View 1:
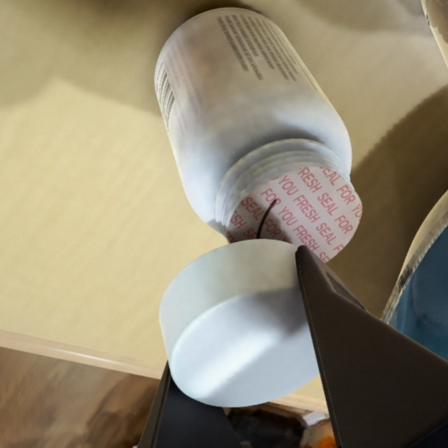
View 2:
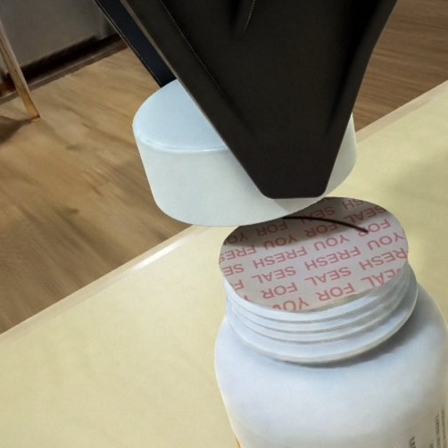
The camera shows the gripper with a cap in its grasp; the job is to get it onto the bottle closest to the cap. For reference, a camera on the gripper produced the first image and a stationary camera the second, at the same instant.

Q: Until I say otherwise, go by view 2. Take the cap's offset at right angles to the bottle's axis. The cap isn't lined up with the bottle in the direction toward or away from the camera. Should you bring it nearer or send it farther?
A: Nearer
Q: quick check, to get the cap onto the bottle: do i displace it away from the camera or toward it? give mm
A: toward the camera, 22 mm
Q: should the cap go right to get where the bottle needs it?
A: yes
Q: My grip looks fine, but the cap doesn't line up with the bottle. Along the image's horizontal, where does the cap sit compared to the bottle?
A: To the left of it.
